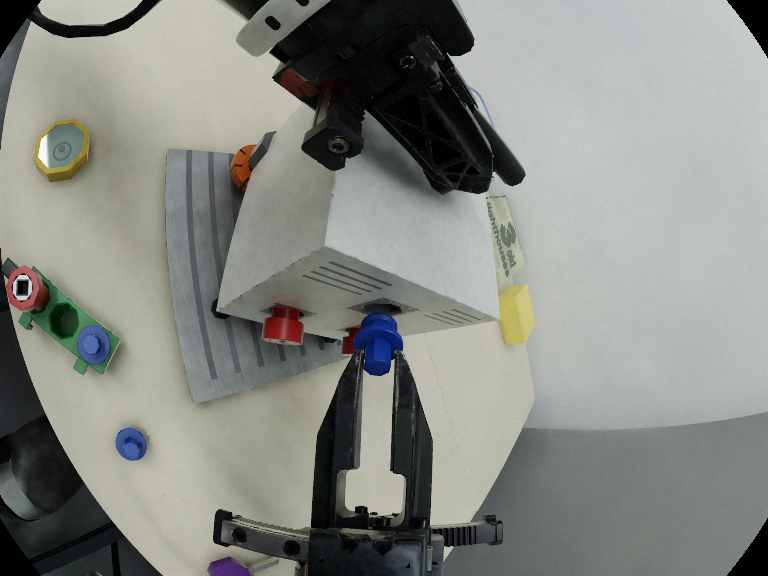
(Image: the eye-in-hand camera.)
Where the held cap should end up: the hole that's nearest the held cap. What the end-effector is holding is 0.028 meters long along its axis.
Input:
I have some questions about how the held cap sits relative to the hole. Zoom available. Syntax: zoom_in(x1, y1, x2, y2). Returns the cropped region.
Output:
zoom_in(330, 300, 430, 400)
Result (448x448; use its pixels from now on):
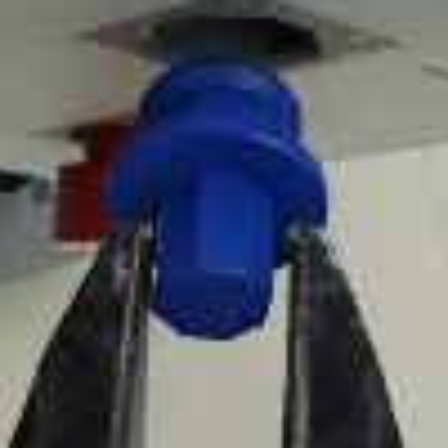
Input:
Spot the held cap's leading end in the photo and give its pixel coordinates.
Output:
(219, 107)
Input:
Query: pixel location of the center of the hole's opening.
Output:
(231, 40)
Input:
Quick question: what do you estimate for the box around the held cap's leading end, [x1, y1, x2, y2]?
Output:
[142, 48, 297, 162]
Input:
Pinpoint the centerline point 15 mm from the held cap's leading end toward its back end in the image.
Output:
(215, 207)
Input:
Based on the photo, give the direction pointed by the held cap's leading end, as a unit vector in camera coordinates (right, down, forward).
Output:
[0.02, -0.59, 0.81]
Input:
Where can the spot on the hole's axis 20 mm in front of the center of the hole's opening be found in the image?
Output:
(224, 215)
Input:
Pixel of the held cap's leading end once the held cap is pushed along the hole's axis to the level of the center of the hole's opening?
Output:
(222, 35)
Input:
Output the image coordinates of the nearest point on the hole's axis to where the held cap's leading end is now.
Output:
(228, 112)
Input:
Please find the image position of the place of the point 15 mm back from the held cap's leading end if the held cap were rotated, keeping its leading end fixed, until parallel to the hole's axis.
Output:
(214, 243)
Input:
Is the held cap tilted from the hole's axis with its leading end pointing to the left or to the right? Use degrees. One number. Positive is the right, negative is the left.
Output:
0
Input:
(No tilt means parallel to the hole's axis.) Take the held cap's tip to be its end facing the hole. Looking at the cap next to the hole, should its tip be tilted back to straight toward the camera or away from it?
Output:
Its tip should be tilted back toward the camera.
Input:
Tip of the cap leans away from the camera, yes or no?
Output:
Yes
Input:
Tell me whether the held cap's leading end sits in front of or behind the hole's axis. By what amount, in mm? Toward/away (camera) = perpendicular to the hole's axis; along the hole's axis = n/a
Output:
2.0 mm in front
